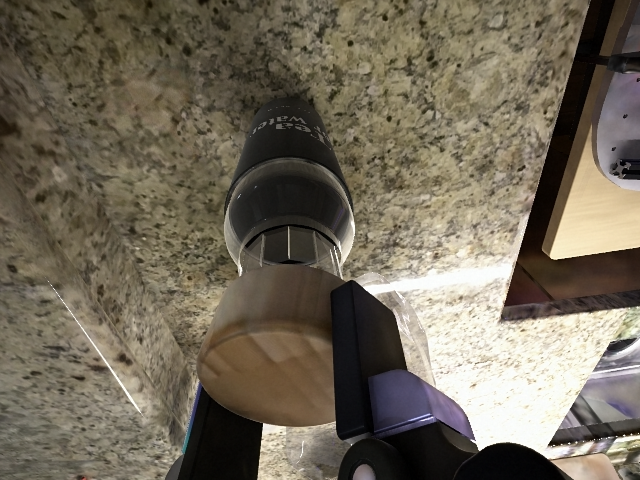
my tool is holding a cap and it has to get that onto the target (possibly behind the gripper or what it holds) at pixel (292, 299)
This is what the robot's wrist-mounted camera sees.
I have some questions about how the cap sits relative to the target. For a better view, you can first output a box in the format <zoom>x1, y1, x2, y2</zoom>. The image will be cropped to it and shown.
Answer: <zoom>160, 140, 410, 390</zoom>
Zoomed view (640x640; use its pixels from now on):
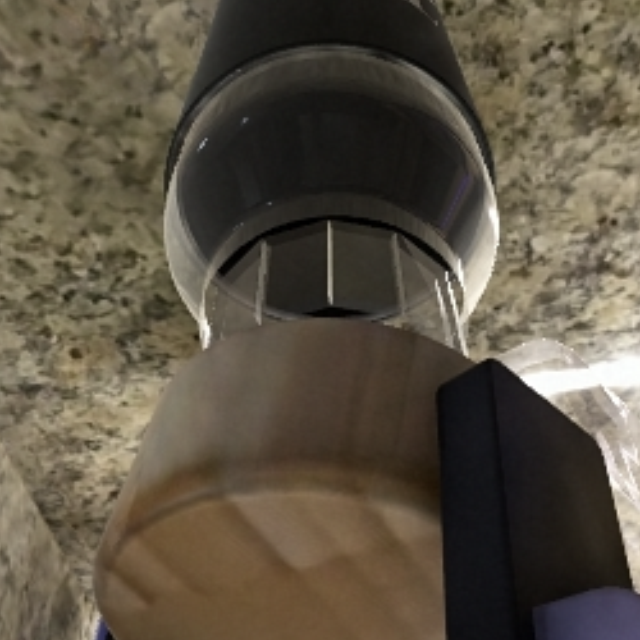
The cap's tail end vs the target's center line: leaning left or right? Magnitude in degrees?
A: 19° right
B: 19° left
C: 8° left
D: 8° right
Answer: C
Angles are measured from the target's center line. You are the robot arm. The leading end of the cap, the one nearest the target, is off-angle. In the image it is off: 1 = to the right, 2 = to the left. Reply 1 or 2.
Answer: 1
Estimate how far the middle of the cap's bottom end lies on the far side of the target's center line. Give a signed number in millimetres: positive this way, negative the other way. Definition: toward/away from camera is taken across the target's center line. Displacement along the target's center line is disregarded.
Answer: -9
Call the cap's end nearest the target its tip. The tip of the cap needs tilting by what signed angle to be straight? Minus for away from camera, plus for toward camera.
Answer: -2°
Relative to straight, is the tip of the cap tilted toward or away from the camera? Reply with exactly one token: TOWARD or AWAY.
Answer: TOWARD
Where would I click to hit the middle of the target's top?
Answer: [338, 409]
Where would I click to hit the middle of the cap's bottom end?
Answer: [345, 461]
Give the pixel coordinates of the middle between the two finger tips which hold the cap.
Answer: [349, 489]
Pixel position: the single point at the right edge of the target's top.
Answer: [476, 403]
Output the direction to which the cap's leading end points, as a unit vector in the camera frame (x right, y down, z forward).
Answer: [0.06, -0.58, 0.81]
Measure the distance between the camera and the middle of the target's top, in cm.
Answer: 13.1 cm
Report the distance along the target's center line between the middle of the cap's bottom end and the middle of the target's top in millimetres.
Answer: 19 mm
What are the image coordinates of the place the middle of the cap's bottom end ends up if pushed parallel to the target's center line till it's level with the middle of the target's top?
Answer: [342, 363]
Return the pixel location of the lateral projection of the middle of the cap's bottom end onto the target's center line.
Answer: [340, 509]
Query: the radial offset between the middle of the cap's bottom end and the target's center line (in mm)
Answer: 9 mm
